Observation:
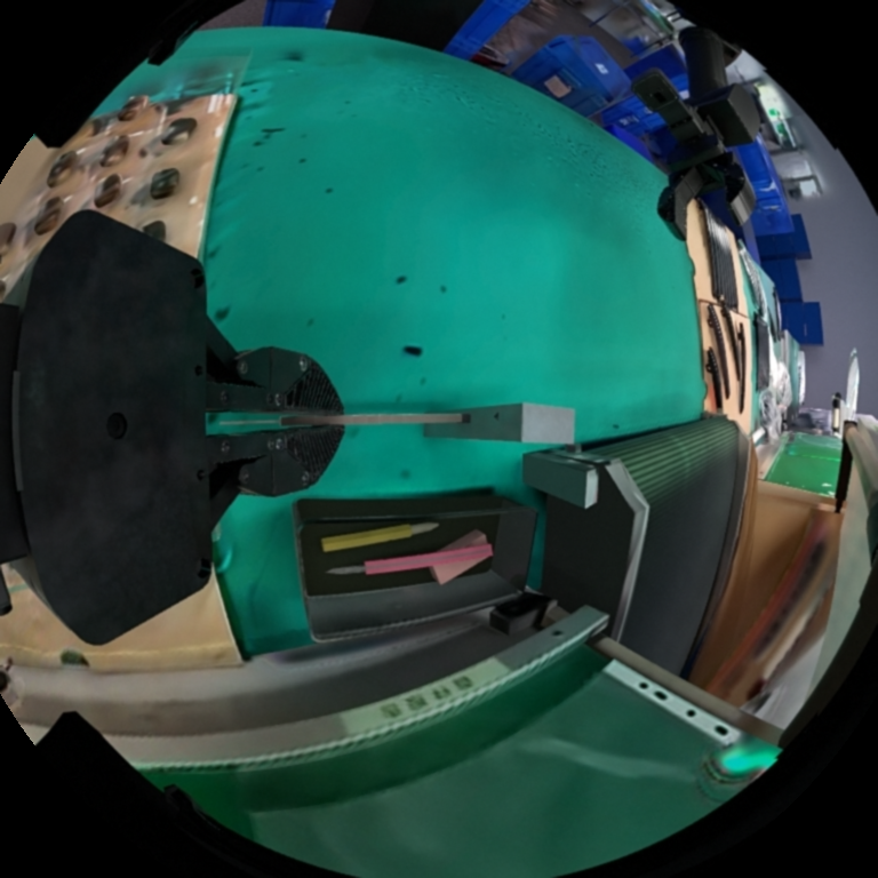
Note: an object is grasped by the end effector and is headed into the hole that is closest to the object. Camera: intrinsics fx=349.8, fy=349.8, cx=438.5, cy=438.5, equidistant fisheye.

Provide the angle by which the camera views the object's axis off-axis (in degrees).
61
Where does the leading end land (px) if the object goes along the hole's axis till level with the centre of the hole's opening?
(461, 418)
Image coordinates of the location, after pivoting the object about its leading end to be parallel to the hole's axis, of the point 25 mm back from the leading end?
(422, 415)
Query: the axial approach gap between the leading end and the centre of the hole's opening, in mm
3.3
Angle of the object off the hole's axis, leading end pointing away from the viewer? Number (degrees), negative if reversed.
-1
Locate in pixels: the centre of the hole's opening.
(463, 418)
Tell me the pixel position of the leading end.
(457, 417)
